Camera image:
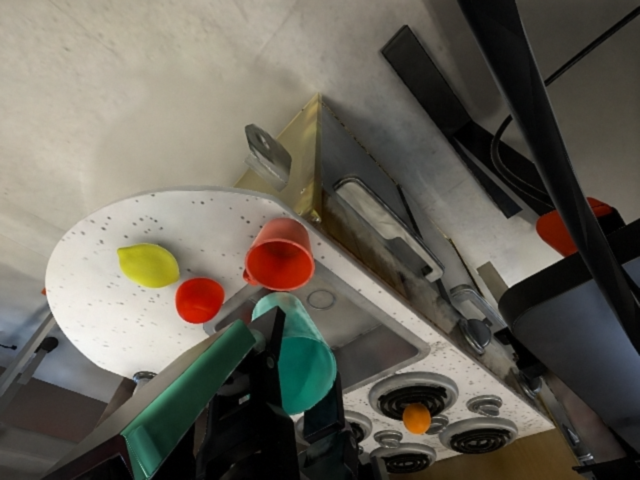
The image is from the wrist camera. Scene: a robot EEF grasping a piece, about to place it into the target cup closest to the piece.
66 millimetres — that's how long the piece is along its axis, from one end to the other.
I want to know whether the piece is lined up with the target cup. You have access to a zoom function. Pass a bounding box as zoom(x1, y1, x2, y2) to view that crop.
zoom(160, 120, 470, 430)
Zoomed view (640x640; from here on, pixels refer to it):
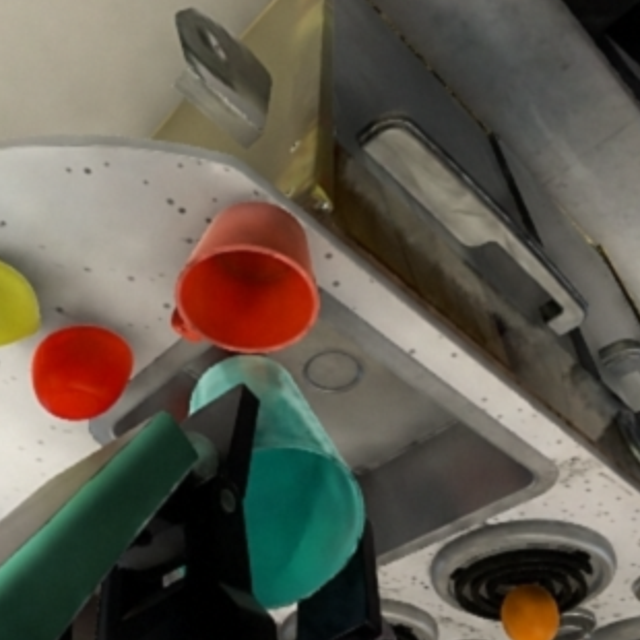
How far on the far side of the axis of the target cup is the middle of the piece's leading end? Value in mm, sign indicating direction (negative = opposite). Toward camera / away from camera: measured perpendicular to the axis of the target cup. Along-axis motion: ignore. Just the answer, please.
3.2
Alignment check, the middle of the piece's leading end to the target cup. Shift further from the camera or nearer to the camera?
Nearer
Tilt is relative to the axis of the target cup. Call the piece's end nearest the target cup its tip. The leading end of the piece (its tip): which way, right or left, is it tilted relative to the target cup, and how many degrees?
Left, 10°
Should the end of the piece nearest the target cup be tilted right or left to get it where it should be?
right
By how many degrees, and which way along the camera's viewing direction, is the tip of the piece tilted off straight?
24° away from the camera
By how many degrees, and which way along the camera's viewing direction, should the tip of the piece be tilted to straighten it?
24° toward the camera
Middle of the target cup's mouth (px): (247, 303)
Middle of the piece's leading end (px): (244, 402)
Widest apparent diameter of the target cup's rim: 134 px
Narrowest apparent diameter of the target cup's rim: 98 px
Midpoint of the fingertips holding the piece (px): (285, 461)
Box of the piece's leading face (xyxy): [190, 353, 296, 449]
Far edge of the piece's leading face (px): (240, 449)
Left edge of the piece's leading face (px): (190, 399)
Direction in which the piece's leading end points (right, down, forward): [-0.24, -0.25, 0.94]
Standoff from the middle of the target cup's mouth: 46.4 mm
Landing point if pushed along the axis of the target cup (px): (257, 311)
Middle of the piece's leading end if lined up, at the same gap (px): (231, 394)
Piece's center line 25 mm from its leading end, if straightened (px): (234, 465)
